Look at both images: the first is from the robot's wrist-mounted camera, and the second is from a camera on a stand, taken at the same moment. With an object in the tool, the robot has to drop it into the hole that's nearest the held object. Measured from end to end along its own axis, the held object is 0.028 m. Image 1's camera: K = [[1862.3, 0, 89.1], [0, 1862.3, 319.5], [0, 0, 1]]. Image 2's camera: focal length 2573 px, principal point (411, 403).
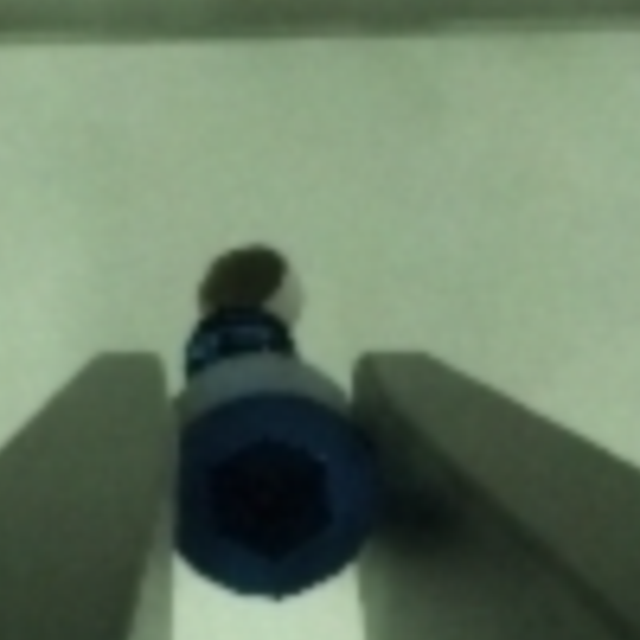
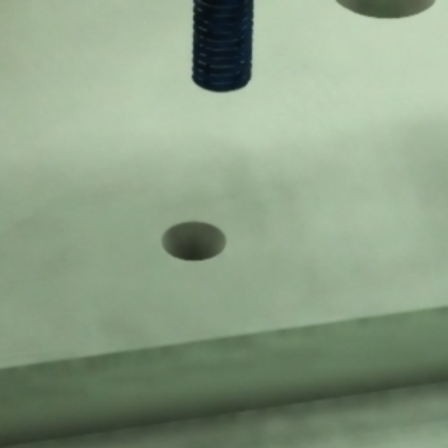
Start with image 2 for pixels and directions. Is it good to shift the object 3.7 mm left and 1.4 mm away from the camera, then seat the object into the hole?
Not yet. Swing the object's tail end 2 degrees towards the camera, pivoting on its leading end. Then make that move, and guide it straight in.
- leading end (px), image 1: (239, 356)
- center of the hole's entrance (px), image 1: (251, 297)
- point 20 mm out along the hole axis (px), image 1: (275, 357)
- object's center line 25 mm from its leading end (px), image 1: (266, 480)
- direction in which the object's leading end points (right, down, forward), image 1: [0.02, -0.26, 0.96]
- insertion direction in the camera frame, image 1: [0.00, -0.23, 0.97]
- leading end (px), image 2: (221, 78)
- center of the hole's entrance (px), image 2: (193, 240)
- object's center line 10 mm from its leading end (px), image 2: (223, 12)
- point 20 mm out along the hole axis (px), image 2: (193, 121)
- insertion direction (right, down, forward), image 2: [-0.06, 0.76, 0.65]
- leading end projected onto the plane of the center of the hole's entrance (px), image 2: (220, 246)
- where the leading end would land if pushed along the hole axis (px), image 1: (212, 273)
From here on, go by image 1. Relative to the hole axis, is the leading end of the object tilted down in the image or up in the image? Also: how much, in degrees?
up, 2 degrees
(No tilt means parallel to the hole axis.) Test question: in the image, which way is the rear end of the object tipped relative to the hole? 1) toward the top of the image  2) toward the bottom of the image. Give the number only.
2
